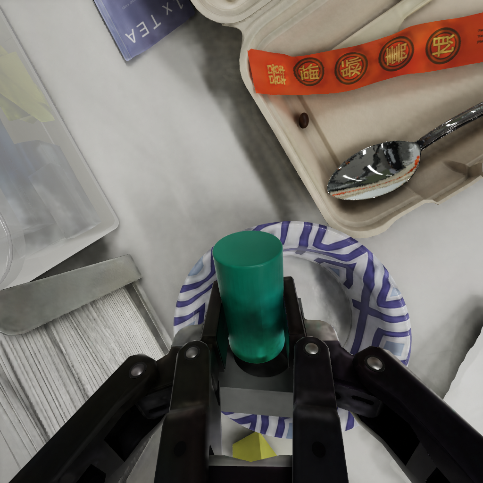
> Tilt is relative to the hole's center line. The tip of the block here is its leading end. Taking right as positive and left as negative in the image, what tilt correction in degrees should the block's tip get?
-4°
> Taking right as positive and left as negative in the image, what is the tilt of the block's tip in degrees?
4°
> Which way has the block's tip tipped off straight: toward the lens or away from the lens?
Away from the lens, by 6°.
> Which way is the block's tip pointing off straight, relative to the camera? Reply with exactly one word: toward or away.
away
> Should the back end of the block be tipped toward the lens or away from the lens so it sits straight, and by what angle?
Away from the lens, 6°
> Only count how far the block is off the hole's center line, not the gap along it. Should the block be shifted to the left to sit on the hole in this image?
No
